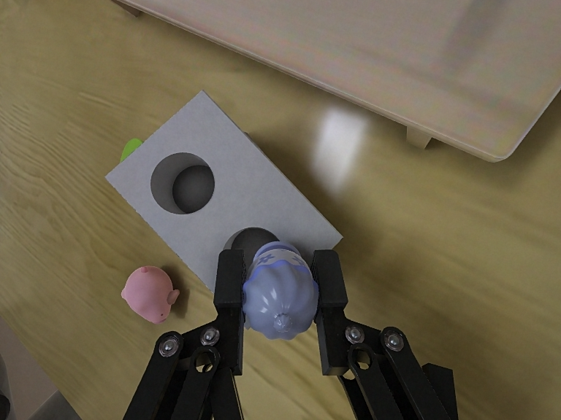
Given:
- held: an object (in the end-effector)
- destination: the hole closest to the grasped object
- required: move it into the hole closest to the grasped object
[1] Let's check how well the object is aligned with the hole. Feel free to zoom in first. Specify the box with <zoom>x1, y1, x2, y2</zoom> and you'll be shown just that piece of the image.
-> <zoom>160, 160, 380, 380</zoom>
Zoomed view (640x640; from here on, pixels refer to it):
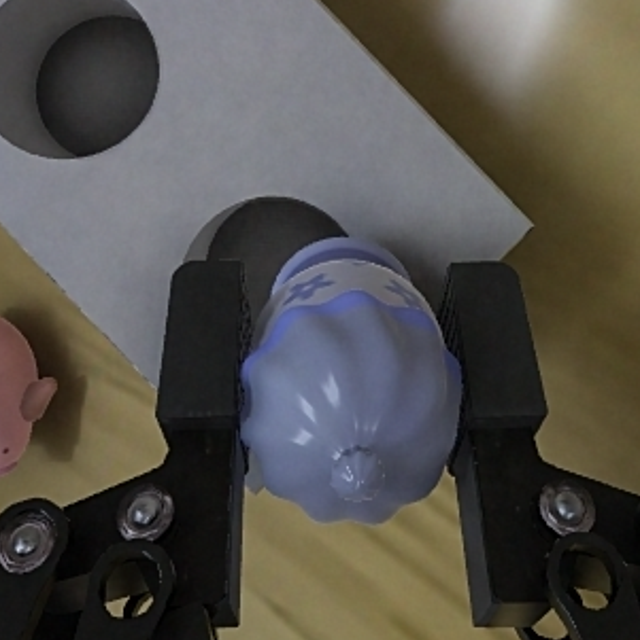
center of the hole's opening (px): (272, 288)
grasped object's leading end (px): (342, 305)
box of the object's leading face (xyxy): [270, 235, 414, 372]
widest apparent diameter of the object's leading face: 145 px
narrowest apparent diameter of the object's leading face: 135 px
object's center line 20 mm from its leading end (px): (348, 371)
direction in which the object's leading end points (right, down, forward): [-0.04, -0.18, 0.98]
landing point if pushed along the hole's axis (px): (342, 300)
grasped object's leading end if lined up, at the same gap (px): (270, 293)

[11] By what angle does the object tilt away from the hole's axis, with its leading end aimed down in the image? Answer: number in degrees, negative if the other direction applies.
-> -13

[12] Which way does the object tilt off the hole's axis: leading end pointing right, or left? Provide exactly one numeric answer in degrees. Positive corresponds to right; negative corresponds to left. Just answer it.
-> -1

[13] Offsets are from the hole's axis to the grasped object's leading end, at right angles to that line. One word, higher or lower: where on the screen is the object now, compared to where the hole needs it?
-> lower

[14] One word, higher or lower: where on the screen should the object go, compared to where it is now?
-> higher
